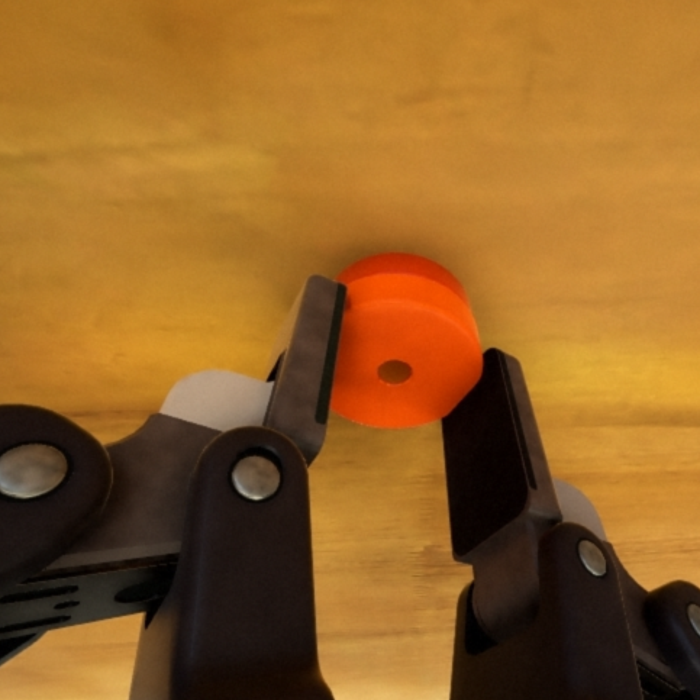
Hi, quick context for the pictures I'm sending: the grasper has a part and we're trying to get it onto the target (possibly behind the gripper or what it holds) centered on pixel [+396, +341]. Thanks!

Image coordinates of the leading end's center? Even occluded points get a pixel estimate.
(394, 342)

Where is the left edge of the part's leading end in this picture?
(310, 341)

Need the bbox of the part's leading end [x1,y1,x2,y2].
[310, 271, 477, 398]

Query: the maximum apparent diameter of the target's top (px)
158

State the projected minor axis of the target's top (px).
126

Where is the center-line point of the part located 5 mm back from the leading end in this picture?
(394, 357)

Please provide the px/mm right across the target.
4.3

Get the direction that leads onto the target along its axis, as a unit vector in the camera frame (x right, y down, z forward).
[-0.03, -0.61, 0.79]

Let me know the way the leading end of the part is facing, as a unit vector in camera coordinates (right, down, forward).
[-0.03, -0.65, 0.76]

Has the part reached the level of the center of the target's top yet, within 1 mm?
No

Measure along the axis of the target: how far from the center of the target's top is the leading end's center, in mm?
4 mm

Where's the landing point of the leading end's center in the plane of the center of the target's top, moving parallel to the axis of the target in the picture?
(394, 330)

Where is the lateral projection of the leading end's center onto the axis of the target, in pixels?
(396, 353)

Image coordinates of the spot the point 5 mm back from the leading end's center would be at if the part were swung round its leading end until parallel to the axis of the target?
(394, 357)

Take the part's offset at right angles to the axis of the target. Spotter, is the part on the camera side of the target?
Yes

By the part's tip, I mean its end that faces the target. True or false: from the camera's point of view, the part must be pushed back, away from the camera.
True

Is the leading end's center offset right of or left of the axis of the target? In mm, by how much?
0 mm

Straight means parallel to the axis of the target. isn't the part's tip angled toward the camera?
yes

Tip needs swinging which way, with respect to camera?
Away from the camera.

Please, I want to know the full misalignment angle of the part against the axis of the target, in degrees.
2.9
